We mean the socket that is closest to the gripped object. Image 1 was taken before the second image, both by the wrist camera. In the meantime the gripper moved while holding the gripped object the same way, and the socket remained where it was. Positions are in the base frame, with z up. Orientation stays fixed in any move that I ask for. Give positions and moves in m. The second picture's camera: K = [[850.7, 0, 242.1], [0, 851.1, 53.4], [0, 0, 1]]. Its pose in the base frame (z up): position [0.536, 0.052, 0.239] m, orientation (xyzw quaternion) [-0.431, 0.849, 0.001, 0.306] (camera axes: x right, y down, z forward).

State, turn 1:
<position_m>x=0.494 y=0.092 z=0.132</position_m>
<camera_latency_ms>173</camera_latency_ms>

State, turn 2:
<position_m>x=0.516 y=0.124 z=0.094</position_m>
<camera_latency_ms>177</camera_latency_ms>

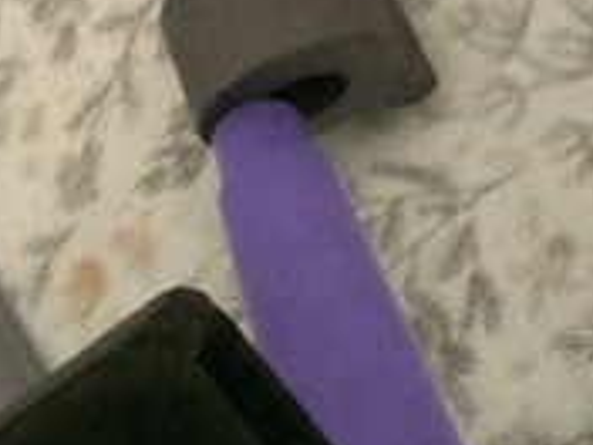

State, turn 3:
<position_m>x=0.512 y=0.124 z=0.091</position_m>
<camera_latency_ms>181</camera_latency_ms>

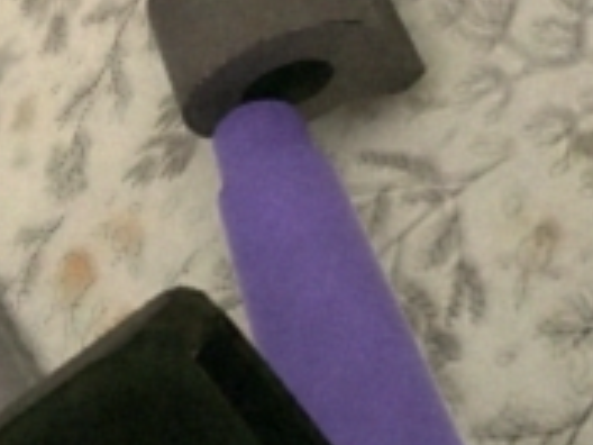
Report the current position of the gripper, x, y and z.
x=0.512 y=0.124 z=0.091
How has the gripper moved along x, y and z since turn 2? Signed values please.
x=-0.004 y=0.000 z=-0.003
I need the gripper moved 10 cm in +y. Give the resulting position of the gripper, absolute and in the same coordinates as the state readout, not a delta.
x=0.512 y=0.224 z=0.091
